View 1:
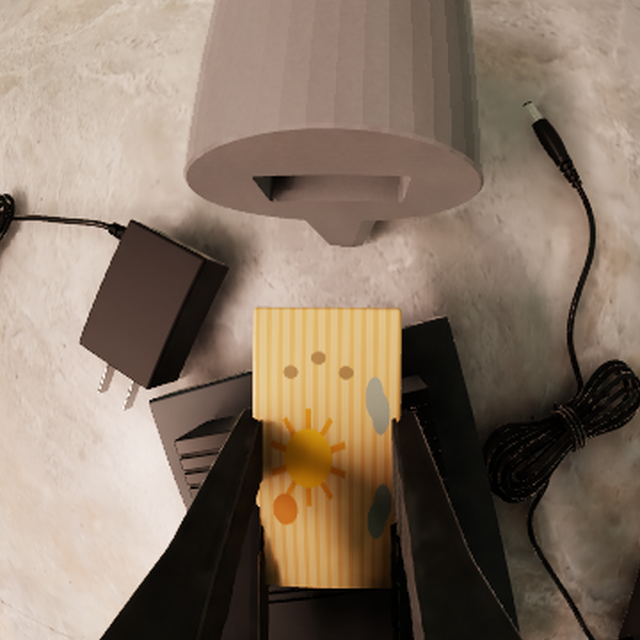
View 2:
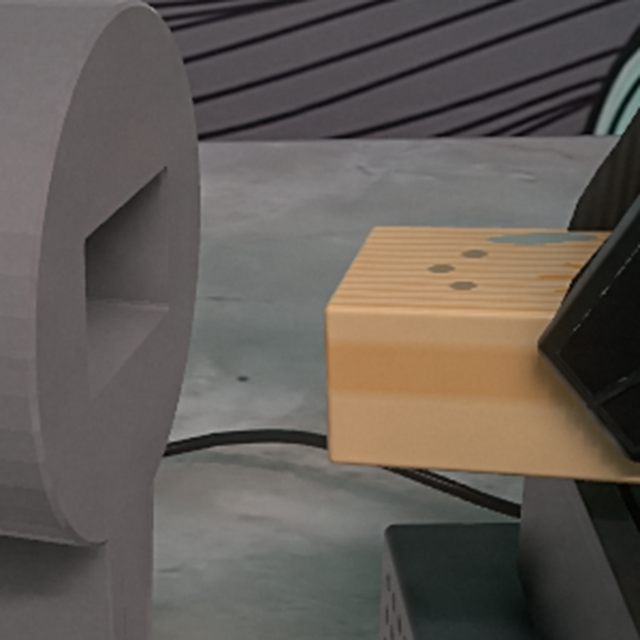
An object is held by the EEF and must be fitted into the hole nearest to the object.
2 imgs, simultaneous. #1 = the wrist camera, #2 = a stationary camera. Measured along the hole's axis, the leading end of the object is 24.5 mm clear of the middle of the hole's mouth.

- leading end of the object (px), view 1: x=329, y=310
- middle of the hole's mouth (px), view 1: x=333, y=189
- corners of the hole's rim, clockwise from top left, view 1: x=250, y=176, x=411, y=176, x=402, y=202, x=270, y=201
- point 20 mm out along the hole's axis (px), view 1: x=330, y=287
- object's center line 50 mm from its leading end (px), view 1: x=329, y=539
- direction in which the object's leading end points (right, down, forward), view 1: [0.01, -1.00, 0.02]
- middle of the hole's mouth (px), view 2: x=130, y=278
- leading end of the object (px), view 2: x=350, y=338
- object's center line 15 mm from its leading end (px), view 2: x=496, y=344
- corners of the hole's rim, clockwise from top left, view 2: x=83, y=239, x=167, y=164, x=169, y=310, x=89, y=405
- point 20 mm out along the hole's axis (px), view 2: x=310, y=292
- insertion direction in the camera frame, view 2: [-0.94, -0.10, 0.33]
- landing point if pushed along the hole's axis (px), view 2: x=130, y=318
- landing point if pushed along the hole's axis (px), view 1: x=332, y=195

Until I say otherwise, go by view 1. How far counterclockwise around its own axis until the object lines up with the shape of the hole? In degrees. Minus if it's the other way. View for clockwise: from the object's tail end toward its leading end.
1

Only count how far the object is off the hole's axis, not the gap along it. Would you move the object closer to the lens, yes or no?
Yes

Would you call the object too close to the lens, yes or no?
No

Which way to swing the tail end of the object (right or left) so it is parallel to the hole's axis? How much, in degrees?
0°

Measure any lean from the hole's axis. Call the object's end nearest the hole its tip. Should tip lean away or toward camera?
toward

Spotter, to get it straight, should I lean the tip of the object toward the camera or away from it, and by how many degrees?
Toward the camera, 3°

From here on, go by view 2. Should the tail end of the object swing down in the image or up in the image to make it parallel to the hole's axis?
down
